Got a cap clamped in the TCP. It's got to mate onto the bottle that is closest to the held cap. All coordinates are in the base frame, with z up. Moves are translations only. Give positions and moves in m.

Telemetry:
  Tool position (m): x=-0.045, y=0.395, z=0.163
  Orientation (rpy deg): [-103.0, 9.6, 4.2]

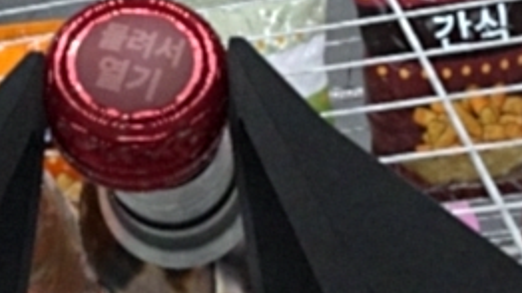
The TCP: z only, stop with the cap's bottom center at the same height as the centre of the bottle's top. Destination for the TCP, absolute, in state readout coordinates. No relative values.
x=-0.045, y=0.395, z=0.141
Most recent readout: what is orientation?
[-103.0, 9.6, 4.2]
